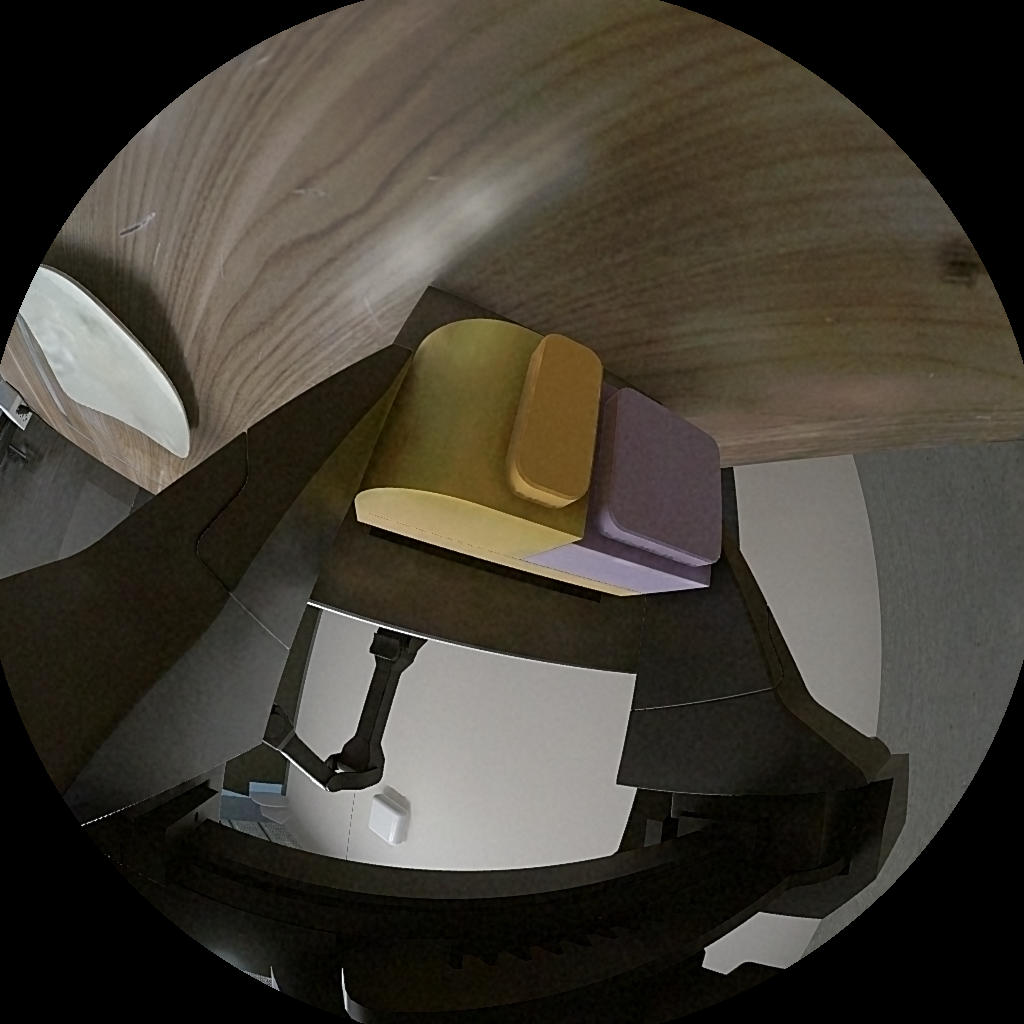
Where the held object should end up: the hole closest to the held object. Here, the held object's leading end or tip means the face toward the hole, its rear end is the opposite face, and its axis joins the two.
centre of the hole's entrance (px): [507, 513]
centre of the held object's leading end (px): [517, 497]
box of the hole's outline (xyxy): [366, 417, 610, 602]
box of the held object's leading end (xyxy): [357, 393, 632, 596]
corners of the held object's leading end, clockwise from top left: [406, 393], [632, 482], [620, 596], [357, 520]
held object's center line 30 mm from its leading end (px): [588, 445]
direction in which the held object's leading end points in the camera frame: [-0.36, 0.24, 0.90]
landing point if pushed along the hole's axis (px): [497, 513]

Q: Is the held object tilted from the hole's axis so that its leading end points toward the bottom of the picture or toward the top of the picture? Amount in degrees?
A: up, 3°

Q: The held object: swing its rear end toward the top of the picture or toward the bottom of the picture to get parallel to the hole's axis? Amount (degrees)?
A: up, 3°

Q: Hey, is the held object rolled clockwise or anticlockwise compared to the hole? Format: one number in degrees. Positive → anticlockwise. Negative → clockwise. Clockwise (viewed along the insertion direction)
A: 0

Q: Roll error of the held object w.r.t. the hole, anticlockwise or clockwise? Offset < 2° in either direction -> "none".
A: none

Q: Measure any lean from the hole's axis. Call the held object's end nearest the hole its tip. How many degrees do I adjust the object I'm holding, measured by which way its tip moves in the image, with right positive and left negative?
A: -3°

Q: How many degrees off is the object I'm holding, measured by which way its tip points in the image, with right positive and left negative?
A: 3°

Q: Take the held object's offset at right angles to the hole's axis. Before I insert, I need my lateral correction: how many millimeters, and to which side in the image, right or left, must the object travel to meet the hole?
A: 3.0 mm, right

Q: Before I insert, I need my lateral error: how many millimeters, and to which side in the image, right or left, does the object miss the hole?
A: 3.0 mm, left
